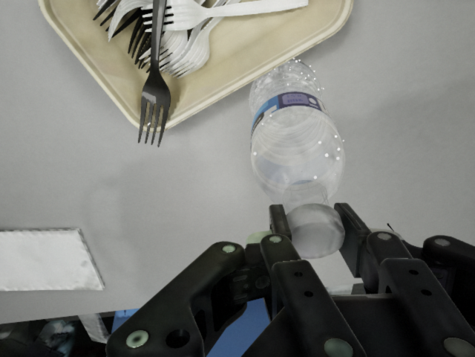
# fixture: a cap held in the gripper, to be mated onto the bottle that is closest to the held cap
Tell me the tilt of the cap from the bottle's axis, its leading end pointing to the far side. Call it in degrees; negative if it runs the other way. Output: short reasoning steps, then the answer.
Leading end at (310, 222)
10 mm back along its center line: (314, 238)
If it were straight, that would be at (313, 236)
The difference has a component of 2.0 px to the far side
At about 1.51 px/mm, that's 2.0 / 1.51 = 1.3 mm
Its tail end leans asin(1.3 / 10) = 7° that way, so its leading end points to the near side
Final answer: -7
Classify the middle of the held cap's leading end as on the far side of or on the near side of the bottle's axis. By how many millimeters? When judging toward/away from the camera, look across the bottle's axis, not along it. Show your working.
Leading end at (310, 222), bottle at (306, 208)
Gap along the axis ≈ 9.1 mm
Pushed straight on, it lands at (308, 211)
Its miss has a component of 3.0 px to the far side
Scale that way ≈ 1.46 px/mm
Offset = 3.0 / 1.46 = 2.1 mm
Final answer: 2.1 mm to the far side
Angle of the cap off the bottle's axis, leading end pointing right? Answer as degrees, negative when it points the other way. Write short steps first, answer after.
Leading end at (310, 222)
10 mm back along its center line: (314, 238)
If it were straight, that would be at (313, 236)
The difference has a component of 0.5 px right
At about 2.11 px/mm, that's 0.5 / 2.11 = 0.2 mm
Its tail end leans asin(0.2 / 10) = 1° that way, so its leading end points left
Final answer: -1
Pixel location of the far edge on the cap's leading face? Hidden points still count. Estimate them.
(313, 240)
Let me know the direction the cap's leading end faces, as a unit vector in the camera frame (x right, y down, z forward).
[0.00, -0.65, 0.76]
